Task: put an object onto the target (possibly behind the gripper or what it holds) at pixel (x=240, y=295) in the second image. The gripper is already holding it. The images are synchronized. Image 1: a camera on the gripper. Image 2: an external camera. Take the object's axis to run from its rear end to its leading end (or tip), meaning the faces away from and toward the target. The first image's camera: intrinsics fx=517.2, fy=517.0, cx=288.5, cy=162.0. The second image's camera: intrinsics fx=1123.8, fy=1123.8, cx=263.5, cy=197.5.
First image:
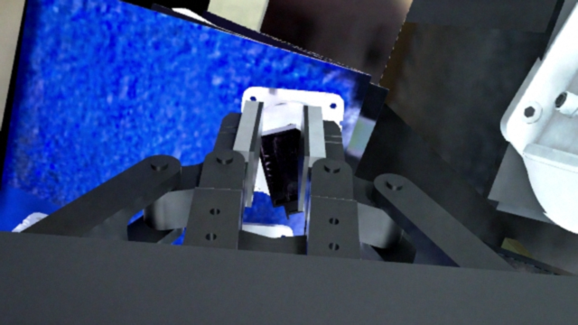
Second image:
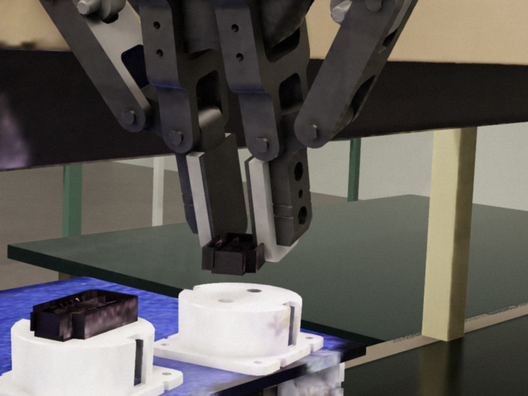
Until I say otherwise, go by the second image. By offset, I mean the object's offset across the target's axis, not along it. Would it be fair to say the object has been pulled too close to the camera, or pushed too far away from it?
pulled
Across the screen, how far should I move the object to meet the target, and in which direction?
1.9 mm to the right
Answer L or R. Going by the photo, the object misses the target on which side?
L
